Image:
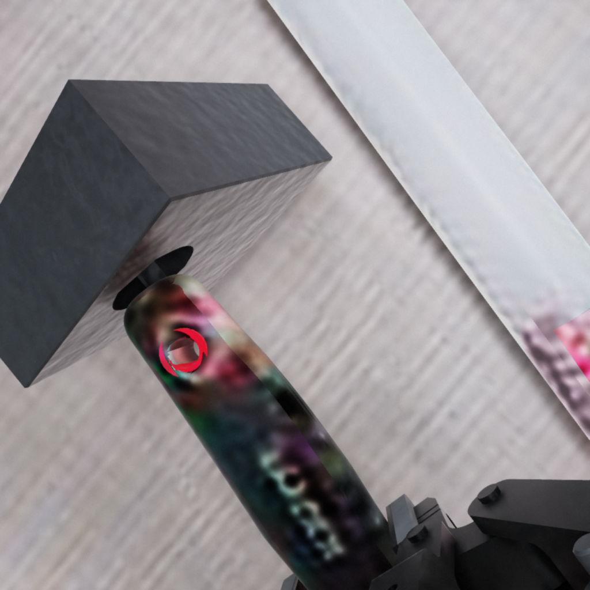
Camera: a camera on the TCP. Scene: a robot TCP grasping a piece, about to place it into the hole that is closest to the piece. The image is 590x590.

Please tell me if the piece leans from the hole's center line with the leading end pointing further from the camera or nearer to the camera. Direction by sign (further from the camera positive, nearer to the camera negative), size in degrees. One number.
-3
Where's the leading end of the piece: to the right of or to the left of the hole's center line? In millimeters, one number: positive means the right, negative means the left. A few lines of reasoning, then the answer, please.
Leading end at (147, 290), hole at (154, 278)
Gap along the axis ≈ 1.8 mm
Pushed straight in, it lands at (143, 286)
Its miss has a component of 12.8 px to the left
Scale that way ≈ 3.51 px/mm
Offset = 12.8 / 3.51 = 3.6 mm
Final answer: -3.6
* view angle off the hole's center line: 76°
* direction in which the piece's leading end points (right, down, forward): [-0.64, -0.77, 0.02]
